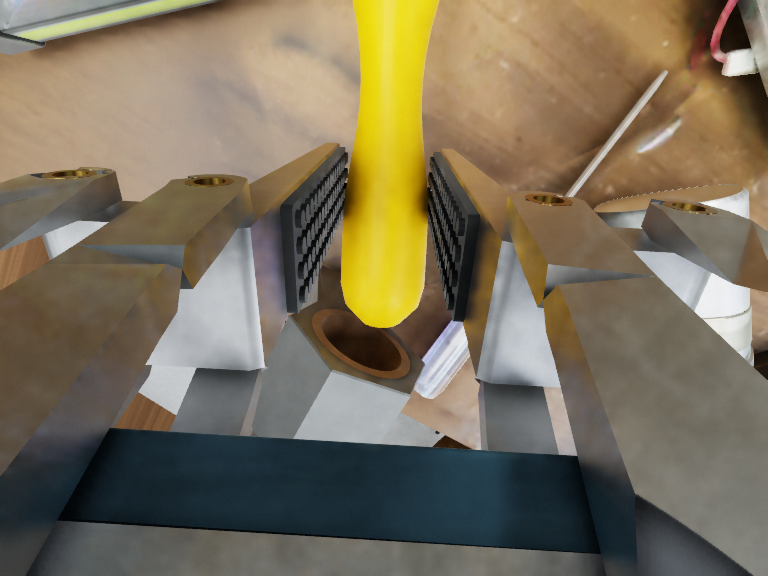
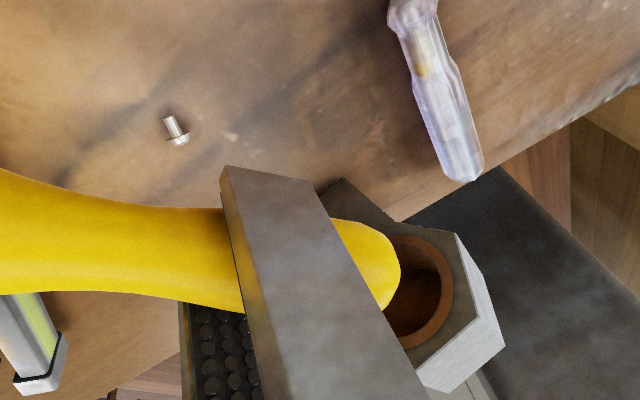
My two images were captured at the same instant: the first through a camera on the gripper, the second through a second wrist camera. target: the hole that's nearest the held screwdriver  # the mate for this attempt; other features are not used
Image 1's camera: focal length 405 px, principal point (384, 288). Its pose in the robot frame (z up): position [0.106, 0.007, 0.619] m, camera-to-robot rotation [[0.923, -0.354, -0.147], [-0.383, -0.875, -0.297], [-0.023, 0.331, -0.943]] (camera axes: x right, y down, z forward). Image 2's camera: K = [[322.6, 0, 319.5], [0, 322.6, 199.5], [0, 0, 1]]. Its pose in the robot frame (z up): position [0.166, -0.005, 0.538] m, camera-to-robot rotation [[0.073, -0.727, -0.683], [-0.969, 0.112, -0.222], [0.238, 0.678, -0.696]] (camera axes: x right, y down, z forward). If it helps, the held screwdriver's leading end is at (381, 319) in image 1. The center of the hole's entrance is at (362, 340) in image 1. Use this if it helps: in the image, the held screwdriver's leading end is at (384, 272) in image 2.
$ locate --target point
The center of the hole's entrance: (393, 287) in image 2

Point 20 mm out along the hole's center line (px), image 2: (366, 266)
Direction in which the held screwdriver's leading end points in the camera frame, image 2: [0.85, 0.18, 0.50]
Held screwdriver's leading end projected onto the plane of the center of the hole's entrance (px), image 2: (397, 283)

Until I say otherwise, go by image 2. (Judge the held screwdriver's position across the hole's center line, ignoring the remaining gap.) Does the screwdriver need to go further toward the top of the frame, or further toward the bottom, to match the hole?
Further toward the bottom

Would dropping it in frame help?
Yes
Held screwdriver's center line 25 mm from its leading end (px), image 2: (317, 266)

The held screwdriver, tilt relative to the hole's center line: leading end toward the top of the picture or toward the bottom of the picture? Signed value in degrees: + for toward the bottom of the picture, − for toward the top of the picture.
-9

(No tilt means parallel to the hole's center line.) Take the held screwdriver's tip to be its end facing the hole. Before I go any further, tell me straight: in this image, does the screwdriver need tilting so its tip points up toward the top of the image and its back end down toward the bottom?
No
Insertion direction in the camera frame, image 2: [0.55, 0.49, 0.67]

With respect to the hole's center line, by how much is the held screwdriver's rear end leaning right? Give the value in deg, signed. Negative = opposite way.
-25

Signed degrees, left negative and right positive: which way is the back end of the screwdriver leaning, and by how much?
-25°
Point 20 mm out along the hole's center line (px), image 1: (389, 295)
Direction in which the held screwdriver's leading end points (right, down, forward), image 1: [-0.03, 0.93, 0.36]
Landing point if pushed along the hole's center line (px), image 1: (367, 342)
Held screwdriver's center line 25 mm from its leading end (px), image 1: (383, 251)
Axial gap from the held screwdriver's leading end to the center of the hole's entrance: 10.6 mm

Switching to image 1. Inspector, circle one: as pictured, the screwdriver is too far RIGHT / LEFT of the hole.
Right
